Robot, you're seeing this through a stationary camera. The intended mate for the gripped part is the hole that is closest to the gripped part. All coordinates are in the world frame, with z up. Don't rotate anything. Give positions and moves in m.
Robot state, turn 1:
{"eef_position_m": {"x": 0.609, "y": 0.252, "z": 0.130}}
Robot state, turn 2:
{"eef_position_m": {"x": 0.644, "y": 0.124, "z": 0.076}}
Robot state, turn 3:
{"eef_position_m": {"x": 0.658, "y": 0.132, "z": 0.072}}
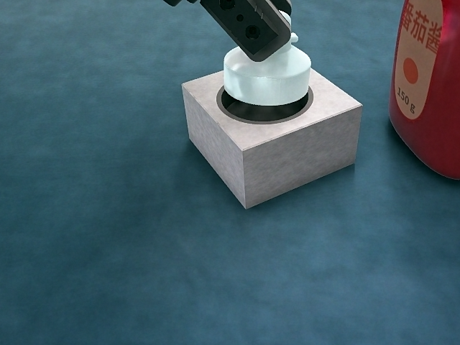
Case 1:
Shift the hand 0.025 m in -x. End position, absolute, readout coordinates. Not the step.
{"x": 0.633, "y": 0.132, "z": 0.072}
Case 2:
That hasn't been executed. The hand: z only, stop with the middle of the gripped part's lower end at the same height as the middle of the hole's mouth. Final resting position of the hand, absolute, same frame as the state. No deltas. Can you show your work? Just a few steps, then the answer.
Now at {"x": 0.658, "y": 0.132, "z": 0.072}
Move by {"x": 0.000, "y": 0.000, "z": -0.004}
x: 0.658 + 0.000 = 0.658
y: 0.132 + 0.000 = 0.132
z: 0.072 - 0.004 = 0.068
=> {"x": 0.658, "y": 0.132, "z": 0.068}
